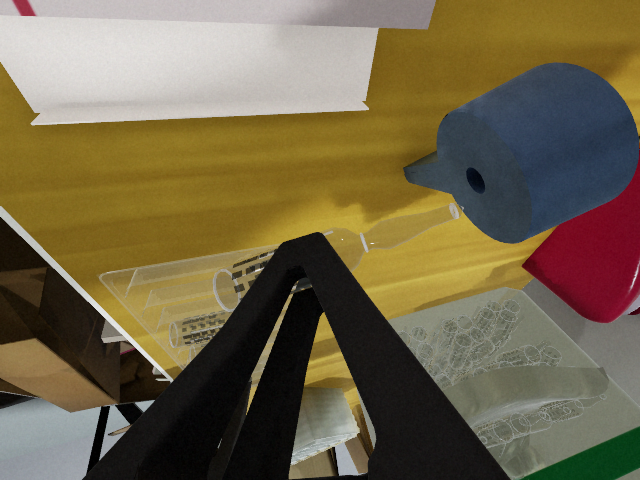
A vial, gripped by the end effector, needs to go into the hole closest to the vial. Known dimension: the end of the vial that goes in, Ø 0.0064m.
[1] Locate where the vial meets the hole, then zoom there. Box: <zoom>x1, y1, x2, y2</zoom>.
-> <zoom>380, 140, 520, 280</zoom>
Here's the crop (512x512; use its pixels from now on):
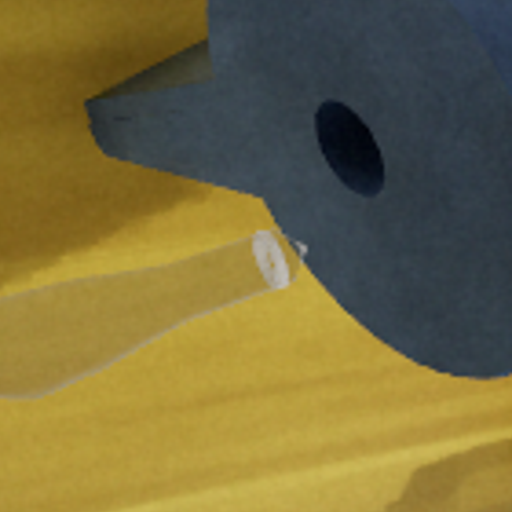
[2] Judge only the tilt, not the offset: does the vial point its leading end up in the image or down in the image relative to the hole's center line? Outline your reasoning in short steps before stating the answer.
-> Leading end at (306, 247)
20 mm back along its center line: (72, 328)
If it were straight, that would be at (86, 354)
The difference has a component of 28.6 px up in the image
At about 11.62 px/mm, that's 28.6 / 11.62 = 2.5 mm
Its rear end leans asin(2.5 / 20) = 7° that way, so its leading end points down in the image
Final answer: Down
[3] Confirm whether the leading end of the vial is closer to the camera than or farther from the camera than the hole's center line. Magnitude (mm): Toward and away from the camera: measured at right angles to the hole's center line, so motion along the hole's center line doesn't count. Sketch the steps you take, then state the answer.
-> Leading end at (306, 247), hole at (348, 149)
Gap along the axis ≈ 3.4 mm
Pushed straight in, it lands at (345, 228)
Its miss has a component of 41.5 px farther from the camera
Scale that way ≈ 5.87 px/mm
Offset = 41.5 / 5.87 = 7.1 mm
Final answer: Farther, 7.1 mm
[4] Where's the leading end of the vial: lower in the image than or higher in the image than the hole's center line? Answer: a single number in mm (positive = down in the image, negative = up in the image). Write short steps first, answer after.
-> Leading end at (306, 247), hole at (348, 149)
Gap along the axis ≈ 3.4 mm
Pushed straight in, it lands at (345, 228)
Its miss has a component of 69.8 px down in the image
Scale that way ≈ 12.57 px/mm
Offset = 69.8 / 12.57 = 5.6 mm
Final answer: +5.6
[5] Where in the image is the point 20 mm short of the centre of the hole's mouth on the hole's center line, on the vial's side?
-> (107, 268)
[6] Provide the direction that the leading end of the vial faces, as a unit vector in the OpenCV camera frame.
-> [0.93, -0.33, -0.18]
